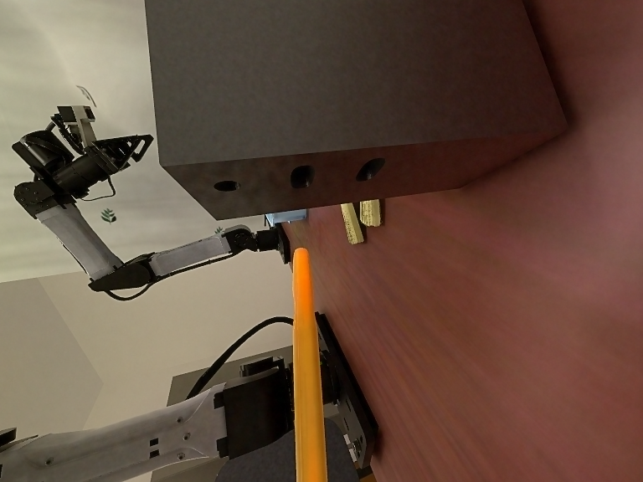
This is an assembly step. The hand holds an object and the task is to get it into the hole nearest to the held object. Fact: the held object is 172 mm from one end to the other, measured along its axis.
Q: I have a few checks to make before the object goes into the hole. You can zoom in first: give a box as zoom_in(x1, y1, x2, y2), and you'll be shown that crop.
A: zoom_in(90, 110, 450, 470)
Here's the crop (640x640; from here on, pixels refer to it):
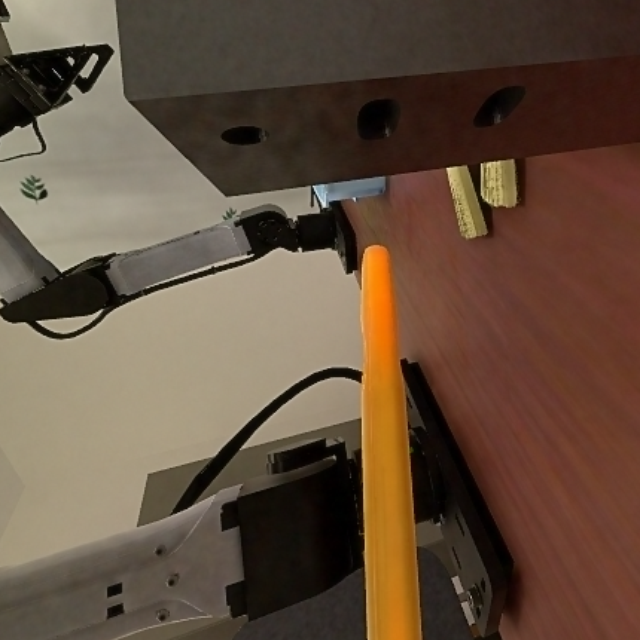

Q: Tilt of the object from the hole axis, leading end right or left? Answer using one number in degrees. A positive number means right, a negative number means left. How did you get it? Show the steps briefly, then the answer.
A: Leading end at (375, 245)
50 mm back along its center line: (392, 600)
If it were straight, that would be at (434, 583)
The difference has a component of 43.6 px left
At about 7.13 px/mm, that's 43.6 / 7.13 = 6.1 mm
Its rear end leans asin(6.1 / 50) = 7° that way, so its leading end points right
So: 7

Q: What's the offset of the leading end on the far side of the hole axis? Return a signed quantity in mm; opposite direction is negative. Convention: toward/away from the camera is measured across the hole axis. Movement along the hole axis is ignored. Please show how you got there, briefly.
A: Leading end at (375, 245), hole at (378, 121)
Gap along the axis ≈ 22.8 mm
Pushed straight in, it lands at (352, 114)
Its miss has a component of 11.0 px to the near side
Scale that way ≈ 2.43 px/mm
Offset = 11.0 / 2.43 = 4.5 mm
So: -4.5

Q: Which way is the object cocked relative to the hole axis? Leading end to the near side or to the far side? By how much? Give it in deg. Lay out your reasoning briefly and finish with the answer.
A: If it were straight, the object would be seen about 82° from end-on
It's seen about 80° from end-on
Its rear end leans 82 - 80 = 2° to the near side, so its leading end points to the far side
So: 2° to the far side

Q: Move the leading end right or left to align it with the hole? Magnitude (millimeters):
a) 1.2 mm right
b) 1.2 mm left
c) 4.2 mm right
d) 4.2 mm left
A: c
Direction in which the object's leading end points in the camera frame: [-0.06, -0.98, 0.20]
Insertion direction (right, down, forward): [-0.18, -0.97, 0.15]
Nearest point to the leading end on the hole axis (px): (401, 244)
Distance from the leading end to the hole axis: 6.2 mm
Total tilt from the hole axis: 8°
